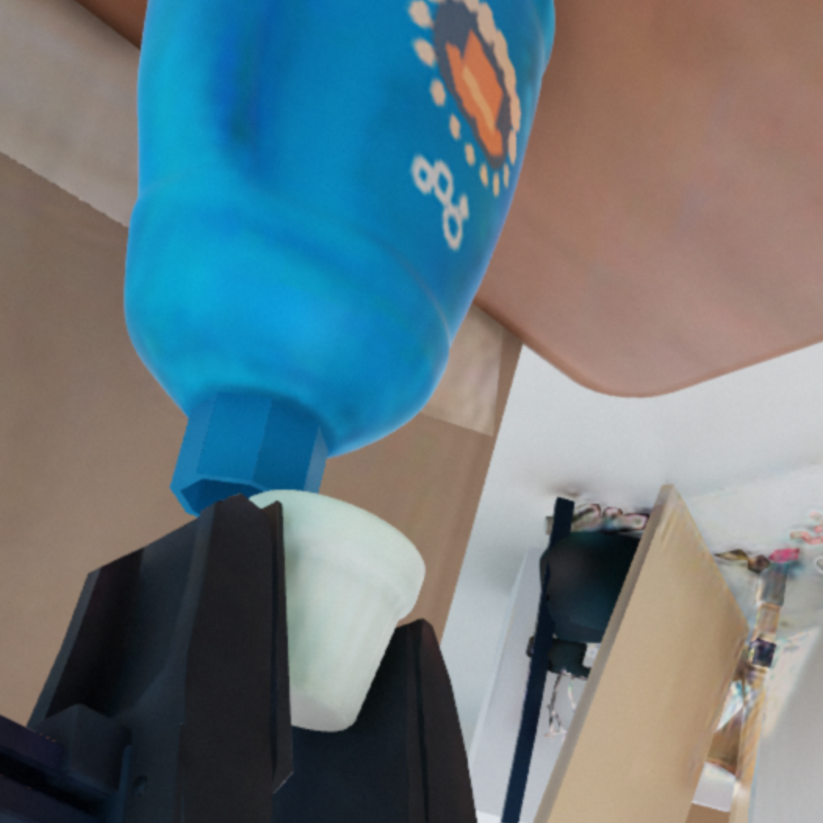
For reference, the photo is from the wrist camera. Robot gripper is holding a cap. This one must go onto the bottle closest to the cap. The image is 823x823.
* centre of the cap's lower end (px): [334, 539]
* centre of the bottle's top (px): [240, 508]
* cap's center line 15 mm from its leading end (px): [297, 640]
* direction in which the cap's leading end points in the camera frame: [0.31, -0.90, 0.30]
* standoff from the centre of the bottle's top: 5.7 mm
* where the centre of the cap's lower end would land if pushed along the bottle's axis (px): [343, 500]
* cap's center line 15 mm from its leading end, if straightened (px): [310, 644]
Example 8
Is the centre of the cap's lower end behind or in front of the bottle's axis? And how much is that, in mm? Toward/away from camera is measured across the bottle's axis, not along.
in front, 11.5 mm
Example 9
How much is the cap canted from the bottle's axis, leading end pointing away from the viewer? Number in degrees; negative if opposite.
1
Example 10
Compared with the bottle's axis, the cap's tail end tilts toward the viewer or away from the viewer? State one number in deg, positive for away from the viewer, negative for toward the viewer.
-1
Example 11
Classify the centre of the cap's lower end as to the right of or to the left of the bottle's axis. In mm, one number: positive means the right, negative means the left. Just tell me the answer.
13.5
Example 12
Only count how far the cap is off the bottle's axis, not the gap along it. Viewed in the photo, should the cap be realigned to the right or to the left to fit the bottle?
Left
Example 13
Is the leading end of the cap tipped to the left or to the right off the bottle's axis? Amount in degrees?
right, 6°
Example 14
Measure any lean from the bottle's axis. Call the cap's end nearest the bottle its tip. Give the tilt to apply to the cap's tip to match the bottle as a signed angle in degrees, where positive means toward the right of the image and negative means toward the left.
-6°
